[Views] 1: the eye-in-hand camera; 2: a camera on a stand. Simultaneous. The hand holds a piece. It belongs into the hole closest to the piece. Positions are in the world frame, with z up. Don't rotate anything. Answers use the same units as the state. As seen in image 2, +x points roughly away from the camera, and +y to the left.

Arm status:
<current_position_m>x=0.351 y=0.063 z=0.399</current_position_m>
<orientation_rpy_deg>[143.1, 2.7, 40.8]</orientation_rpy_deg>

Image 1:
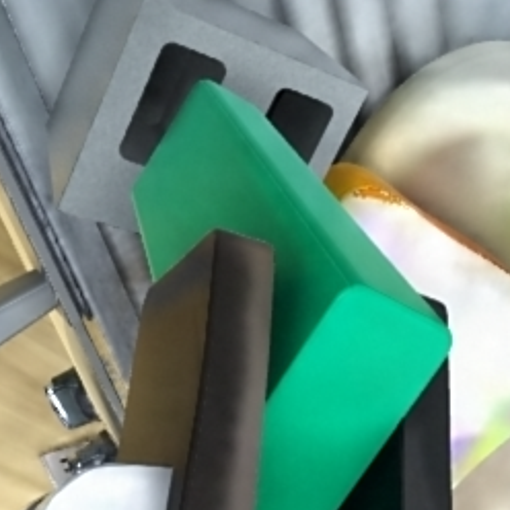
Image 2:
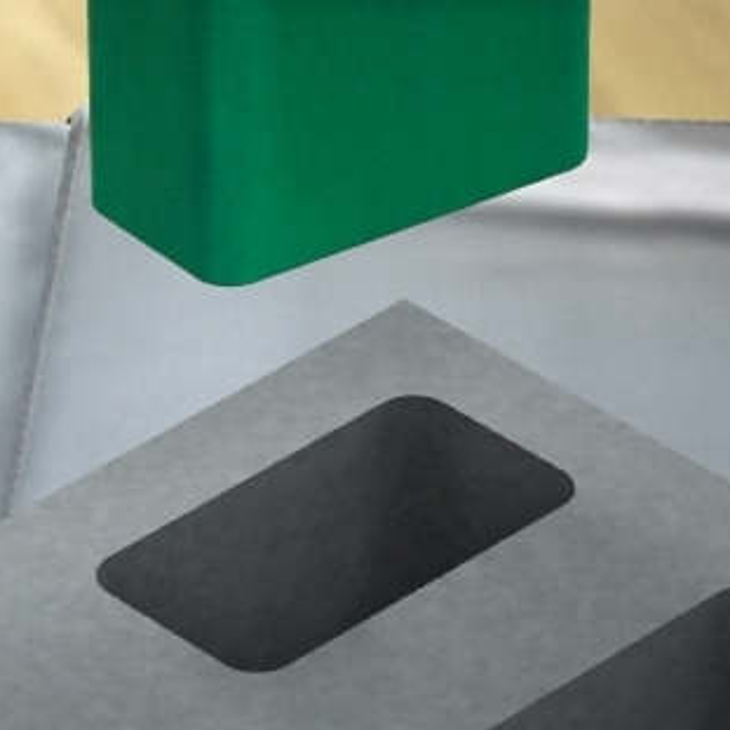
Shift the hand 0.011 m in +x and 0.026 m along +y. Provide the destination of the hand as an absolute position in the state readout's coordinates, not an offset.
x=0.362 y=0.089 z=0.399
